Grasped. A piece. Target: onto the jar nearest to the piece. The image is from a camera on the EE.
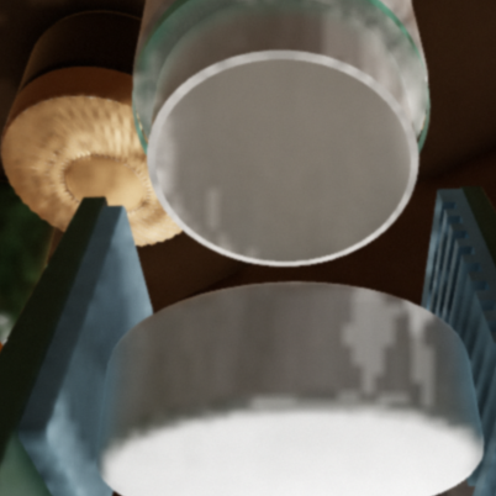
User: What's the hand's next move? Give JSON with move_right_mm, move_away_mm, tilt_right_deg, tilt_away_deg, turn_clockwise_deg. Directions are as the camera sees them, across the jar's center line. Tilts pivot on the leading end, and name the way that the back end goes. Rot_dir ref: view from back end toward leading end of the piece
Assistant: {"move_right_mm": -0.2, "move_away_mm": -9.0, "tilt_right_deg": 0, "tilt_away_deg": -5, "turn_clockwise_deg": 0}
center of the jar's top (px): (285, 178)
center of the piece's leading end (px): (291, 376)
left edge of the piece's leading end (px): (115, 381)
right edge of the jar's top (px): (418, 177)
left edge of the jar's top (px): (148, 179)
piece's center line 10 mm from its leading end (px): (293, 441)
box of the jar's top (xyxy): [146, 49, 419, 266]
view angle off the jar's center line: 41°
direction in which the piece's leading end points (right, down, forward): [-0.05, -0.89, 0.46]
